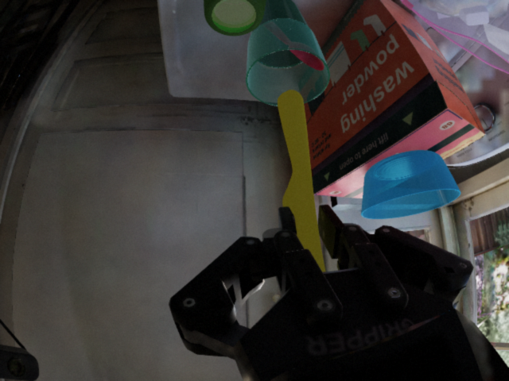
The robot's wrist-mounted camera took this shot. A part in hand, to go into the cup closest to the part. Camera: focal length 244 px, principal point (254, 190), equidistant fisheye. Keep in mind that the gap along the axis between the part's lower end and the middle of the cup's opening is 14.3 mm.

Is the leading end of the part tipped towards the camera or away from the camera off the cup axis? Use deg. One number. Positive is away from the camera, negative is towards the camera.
+4
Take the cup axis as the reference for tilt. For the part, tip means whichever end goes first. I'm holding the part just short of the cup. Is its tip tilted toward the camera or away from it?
Away from the camera.
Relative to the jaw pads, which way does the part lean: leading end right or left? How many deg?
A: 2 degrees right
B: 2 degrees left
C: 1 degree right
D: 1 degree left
A
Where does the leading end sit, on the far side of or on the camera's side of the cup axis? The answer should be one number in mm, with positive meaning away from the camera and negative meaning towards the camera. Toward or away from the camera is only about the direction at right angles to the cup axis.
-0.1
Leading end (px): (290, 90)
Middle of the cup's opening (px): (288, 80)
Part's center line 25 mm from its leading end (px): (292, 108)
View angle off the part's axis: 43 degrees
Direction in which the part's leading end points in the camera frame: [-0.02, -0.91, 0.41]
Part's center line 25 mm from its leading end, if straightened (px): (293, 109)
